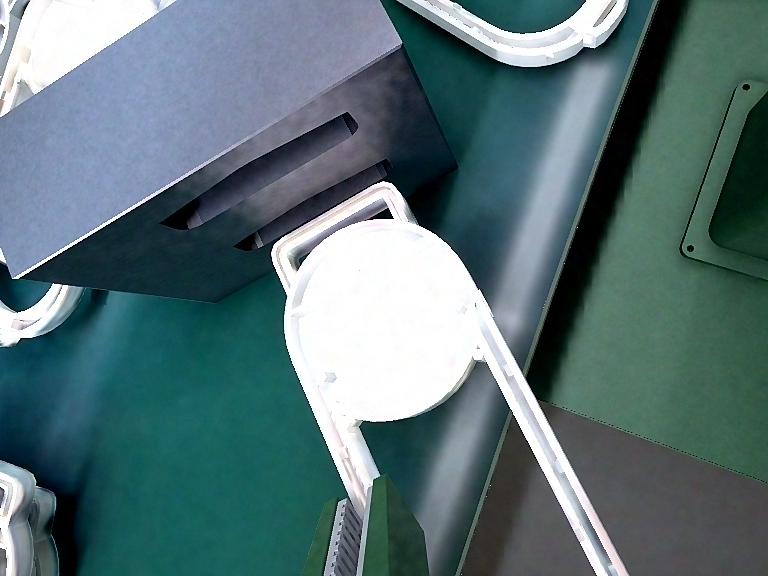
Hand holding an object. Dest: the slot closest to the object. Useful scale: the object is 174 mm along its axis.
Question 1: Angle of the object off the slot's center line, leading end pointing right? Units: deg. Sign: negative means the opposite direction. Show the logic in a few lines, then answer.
Leading end at [332, 215]
50 mm back along its center line: [395, 347]
If it were straight, that would be at [397, 348]
The difference has a component of 1.4 px left
At about 3.11 px/mm, that's 1.4 / 3.11 = 0.5 mm
Its back end leans asin(0.5 / 50) = 1° that way, so its leading end points right
Answer: 1

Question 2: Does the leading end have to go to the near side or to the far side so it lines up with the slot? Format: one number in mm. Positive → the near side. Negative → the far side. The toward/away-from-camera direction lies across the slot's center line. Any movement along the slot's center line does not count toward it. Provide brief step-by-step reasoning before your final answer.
Leading end at [332, 215], slot at [313, 207]
Gap along the axis ≈ 6.0 mm
Pushed straight in, it lands at [325, 200]
Its miss has a component of 0.5 px to the near side
Scale that way ≈ 1.0 px/mm
Offset = 0.5 / 1.0 = 0.5 mm
Answer: -0.5

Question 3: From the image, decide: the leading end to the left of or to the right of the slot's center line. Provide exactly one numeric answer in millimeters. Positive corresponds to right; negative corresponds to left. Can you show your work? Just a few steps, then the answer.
Leading end at [332, 215], slot at [313, 207]
Gap along the axis ≈ 6.0 mm
Pushed straight in, it lands at [325, 200]
Its miss has a component of 13.6 px right
Scale that way ≈ 2.94 px/mm
Offset = 13.6 / 2.94 = 4.6 mm
Answer: 4.6

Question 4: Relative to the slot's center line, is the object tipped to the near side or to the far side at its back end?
near side

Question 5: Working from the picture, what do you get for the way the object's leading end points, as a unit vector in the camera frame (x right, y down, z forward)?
[-0.42, -0.87, 0.27]

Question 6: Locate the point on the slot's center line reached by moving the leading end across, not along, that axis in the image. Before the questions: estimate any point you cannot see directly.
[320, 222]
